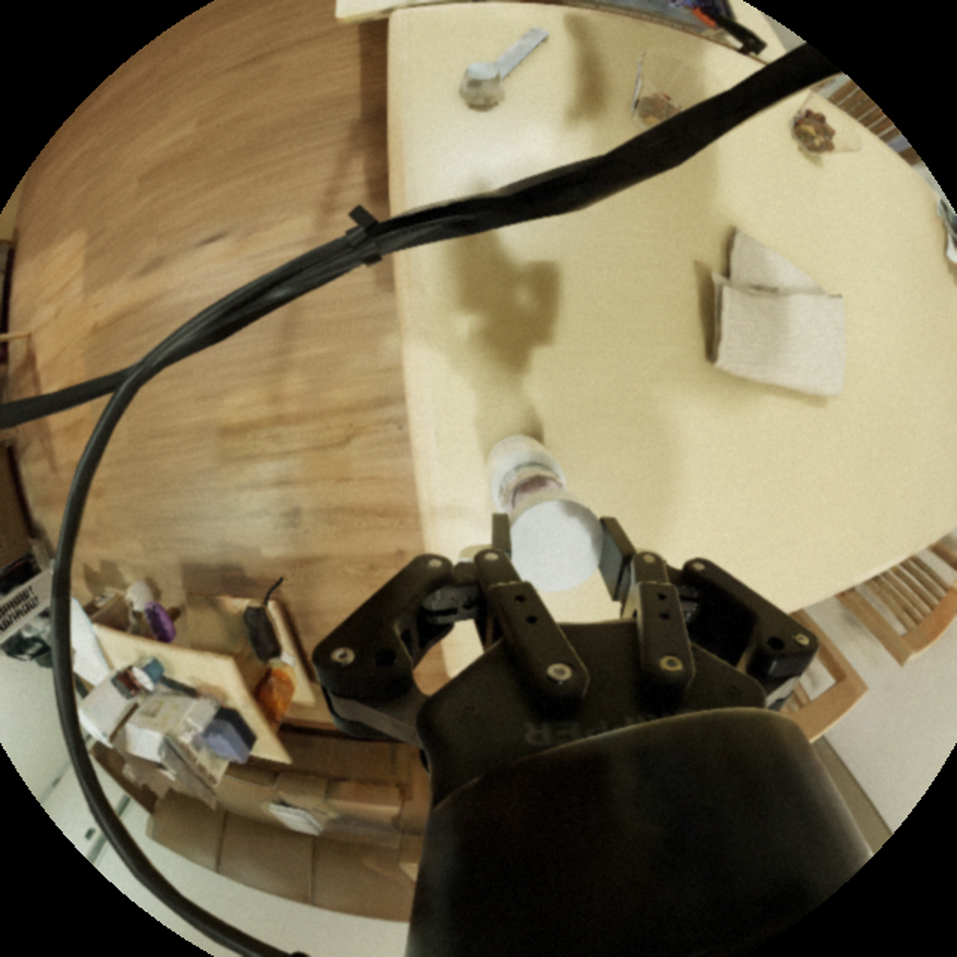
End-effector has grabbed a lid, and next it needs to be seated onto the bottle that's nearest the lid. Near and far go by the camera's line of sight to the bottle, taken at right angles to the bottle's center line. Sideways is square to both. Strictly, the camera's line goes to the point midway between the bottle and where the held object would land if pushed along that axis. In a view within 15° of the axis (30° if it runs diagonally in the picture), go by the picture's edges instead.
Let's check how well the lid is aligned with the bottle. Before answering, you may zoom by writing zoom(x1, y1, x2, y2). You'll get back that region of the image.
zoom(480, 450, 640, 610)
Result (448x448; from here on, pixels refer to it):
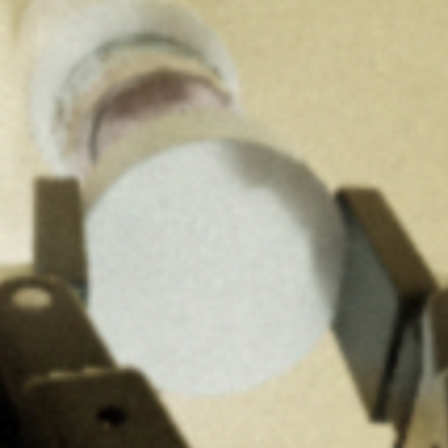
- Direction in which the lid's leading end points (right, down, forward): [0.06, -0.22, 0.97]
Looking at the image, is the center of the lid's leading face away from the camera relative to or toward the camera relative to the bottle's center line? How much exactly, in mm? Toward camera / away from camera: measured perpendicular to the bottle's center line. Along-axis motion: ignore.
Away, 0.2 mm
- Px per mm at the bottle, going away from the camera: 4.6
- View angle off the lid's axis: 22°
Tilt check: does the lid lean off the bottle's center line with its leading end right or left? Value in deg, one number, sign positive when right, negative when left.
2
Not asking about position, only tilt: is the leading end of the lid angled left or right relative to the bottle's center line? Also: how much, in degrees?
Right, 2°
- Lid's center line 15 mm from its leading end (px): [212, 270]
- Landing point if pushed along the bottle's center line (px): [164, 160]
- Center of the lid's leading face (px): [200, 236]
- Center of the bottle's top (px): [164, 159]
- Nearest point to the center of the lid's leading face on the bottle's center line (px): [199, 235]
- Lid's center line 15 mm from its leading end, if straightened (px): [218, 275]
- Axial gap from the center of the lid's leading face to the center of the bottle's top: 37.1 mm
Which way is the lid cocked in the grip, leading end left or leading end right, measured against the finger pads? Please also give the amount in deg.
0°
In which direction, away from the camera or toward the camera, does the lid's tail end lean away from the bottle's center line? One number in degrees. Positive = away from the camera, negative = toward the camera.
-5
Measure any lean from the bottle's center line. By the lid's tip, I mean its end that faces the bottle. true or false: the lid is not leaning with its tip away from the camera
false
